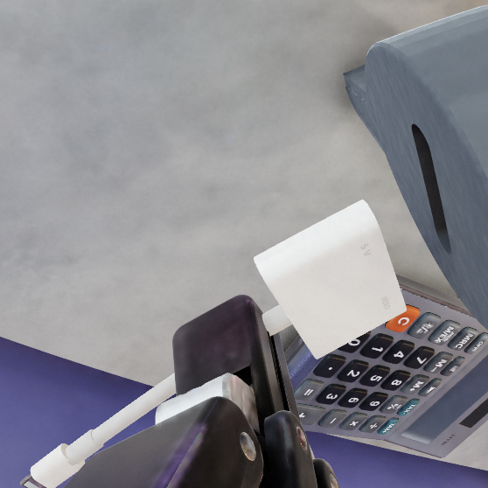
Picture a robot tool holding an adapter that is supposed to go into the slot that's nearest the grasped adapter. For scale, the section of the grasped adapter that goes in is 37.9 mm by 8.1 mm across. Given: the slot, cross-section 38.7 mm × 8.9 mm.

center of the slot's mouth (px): [433, 194]
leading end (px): [386, 259]
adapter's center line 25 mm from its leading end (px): [291, 311]
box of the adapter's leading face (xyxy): [359, 193, 409, 315]
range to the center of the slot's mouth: 12.6 cm

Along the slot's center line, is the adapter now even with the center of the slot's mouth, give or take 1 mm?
no
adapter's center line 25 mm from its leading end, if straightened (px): [289, 306]
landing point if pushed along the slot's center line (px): [447, 231]
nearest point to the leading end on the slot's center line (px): [371, 223]

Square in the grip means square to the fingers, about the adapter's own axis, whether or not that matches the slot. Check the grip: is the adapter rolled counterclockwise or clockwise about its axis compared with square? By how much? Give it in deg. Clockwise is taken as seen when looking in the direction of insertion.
clockwise, 4°

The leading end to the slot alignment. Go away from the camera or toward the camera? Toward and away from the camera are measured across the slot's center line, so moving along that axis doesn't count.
toward

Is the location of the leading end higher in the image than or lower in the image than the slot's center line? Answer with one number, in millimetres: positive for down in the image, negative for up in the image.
9

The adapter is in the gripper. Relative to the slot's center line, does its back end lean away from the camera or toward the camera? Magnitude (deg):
toward, 2°

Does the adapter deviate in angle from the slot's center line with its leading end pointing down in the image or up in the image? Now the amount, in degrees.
up, 3°

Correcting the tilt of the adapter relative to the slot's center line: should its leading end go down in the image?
yes

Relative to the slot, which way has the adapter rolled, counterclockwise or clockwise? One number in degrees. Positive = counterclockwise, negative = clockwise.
-3
